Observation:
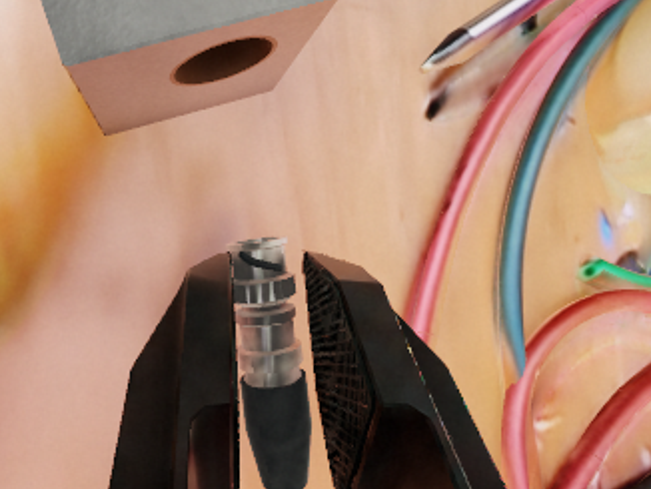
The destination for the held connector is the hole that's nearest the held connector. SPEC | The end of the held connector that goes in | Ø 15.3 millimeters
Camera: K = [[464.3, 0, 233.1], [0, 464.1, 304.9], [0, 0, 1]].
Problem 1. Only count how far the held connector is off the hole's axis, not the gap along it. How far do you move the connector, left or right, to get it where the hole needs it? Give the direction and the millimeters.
3.3 mm right
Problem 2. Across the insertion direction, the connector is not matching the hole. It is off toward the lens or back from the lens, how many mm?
Back from the lens, 2.7 mm.
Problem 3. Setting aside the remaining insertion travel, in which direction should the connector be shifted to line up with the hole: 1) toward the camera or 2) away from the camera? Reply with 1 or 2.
1
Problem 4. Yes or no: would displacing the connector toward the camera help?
Yes
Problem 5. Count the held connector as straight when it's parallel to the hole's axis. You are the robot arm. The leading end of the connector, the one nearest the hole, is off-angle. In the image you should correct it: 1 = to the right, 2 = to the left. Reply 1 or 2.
2
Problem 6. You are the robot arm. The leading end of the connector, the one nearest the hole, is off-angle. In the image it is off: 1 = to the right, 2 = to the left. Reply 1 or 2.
1
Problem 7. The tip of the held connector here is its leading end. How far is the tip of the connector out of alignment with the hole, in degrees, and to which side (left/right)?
9 degrees, right
